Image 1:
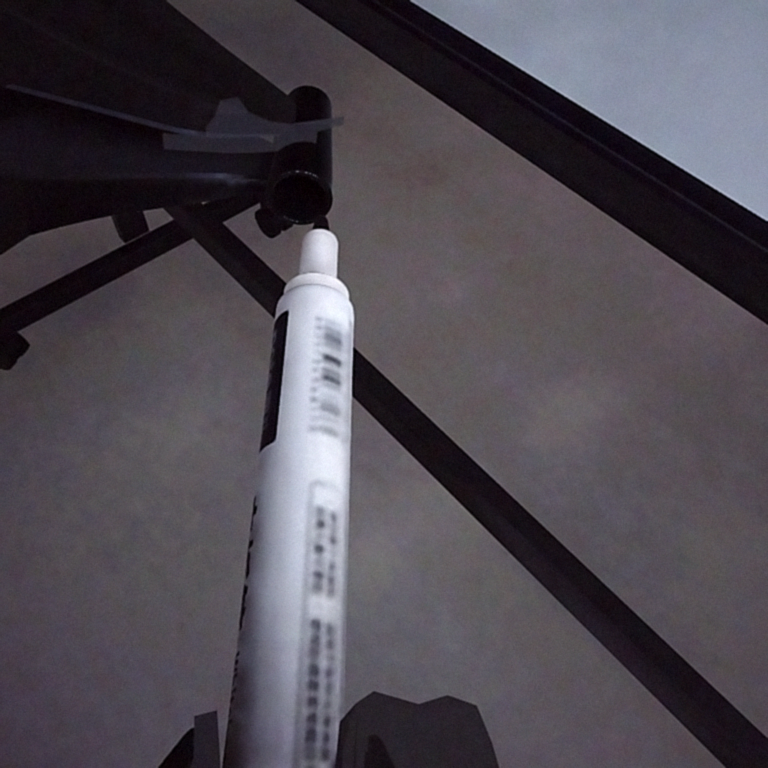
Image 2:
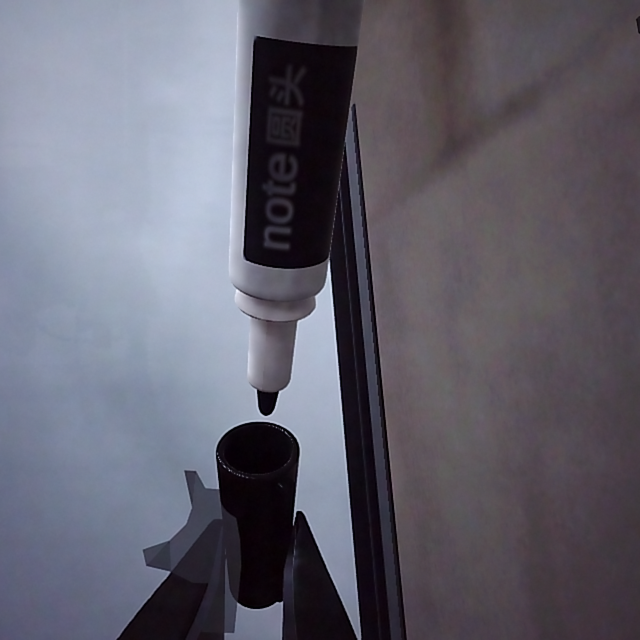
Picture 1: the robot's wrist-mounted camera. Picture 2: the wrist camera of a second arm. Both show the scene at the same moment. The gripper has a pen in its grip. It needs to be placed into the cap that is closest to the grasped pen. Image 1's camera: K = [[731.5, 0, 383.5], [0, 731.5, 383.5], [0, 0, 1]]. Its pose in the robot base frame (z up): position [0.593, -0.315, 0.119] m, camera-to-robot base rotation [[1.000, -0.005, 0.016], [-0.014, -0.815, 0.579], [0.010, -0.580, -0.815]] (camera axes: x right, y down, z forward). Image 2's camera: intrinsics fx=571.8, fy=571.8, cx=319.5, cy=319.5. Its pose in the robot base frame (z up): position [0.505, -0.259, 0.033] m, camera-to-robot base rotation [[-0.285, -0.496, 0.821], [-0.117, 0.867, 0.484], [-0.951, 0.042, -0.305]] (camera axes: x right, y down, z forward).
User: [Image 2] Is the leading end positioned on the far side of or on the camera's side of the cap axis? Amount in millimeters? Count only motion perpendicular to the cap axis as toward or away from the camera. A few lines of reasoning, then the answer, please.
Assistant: Image 2: leading end at x=265, y=414, cap at x=258, y=447
Image 1: leading end at x=321, y=216, cap at x=299, y=199
Let g be the gap along the axis, d the offset away from image 2's camera, and s the offset to the right in image 2
s ≈ 1.3 mm
In image 2 it looks 5.8 mm out along the axis: 0.73 g + 0.68 d - 0.01 s = 5.8
In image 1 it looks 5.2 mm across the axis (right is positive): 1.0 d - 0.05 s = 5.2
Solving: g = 3.1 mm, d = 5.3 mm
Final answer: Far side, 5.3 mm
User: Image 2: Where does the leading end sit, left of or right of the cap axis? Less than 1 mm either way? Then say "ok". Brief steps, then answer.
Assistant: Leading end at x=265, y=414, cap at x=258, y=447
Gap along the axis ≈ 3.0 mm
Pushed straight in, it lands at x=265, y=427
Its miss has a component of 7.2 px right
Scale that way ≈ 5.74 px/mm
Offset = 7.2 / 5.74 = 1.3 mm
Final answer: Right
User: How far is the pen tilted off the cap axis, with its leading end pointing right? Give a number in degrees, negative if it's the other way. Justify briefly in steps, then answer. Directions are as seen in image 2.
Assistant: Leading end at x=265, y=414
50 mm back along its center line: x=291, y=121
If it were straight, that would be at x=271, y=120
The difference has a component of 20.0 px right
At about 7.54 px/mm, that's 20.0 / 7.54 = 2.7 mm
Its back end leans asin(2.7 / 50) = 3° that way, so its leading end points left
Final answer: -3
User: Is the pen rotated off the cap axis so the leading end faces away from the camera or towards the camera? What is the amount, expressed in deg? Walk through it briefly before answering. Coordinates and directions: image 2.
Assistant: If it were straight, the pen would be seen about 50° from end-on
It's seen about 50° from end-on
Its back end leans 50 - 50 = 0°
Final answer: 0°
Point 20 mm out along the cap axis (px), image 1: x=293, y=262
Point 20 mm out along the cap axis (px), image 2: x=259, y=350
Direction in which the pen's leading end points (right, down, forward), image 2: [-0.11, 0.86, 0.50]
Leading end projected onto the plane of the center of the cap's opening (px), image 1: x=322, y=207
